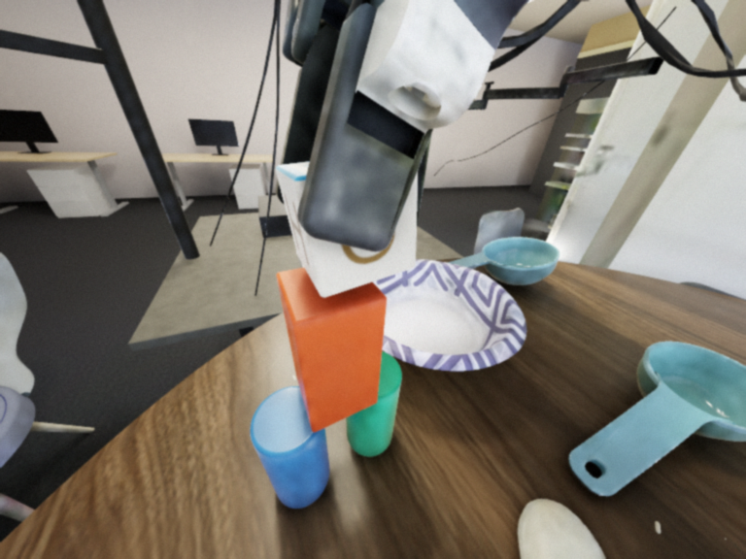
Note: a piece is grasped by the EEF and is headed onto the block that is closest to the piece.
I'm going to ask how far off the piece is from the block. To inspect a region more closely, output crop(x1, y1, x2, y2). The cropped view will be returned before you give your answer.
crop(170, 140, 430, 400)
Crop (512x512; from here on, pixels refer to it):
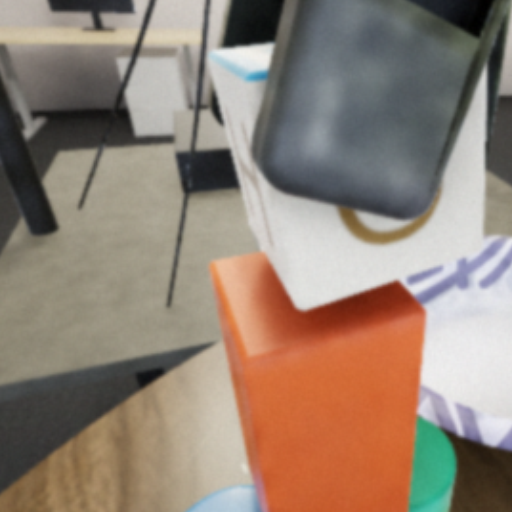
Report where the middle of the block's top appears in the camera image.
[311, 283]
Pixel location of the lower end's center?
[359, 242]
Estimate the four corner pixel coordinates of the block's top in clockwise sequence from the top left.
[206, 259], [358, 230], [431, 310], [240, 363]
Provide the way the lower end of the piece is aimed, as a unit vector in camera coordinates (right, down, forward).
[0.07, 0.85, 0.53]
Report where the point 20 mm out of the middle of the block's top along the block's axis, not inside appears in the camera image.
[304, 170]
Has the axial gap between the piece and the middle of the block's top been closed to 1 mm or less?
no
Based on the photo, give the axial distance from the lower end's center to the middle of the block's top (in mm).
6.2
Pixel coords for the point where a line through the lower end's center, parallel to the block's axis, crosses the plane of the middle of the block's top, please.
[359, 272]
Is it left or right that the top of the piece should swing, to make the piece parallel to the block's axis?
right
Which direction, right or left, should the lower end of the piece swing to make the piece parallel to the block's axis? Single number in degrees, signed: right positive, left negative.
-6
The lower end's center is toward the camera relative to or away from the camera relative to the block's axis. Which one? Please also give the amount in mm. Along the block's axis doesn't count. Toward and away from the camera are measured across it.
2.8 mm away
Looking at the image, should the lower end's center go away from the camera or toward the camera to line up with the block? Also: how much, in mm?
2.8 mm toward
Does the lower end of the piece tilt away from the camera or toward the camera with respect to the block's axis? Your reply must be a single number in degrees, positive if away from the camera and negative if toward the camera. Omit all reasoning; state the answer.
-2
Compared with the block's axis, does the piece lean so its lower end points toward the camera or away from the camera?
toward
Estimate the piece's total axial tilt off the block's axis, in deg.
7
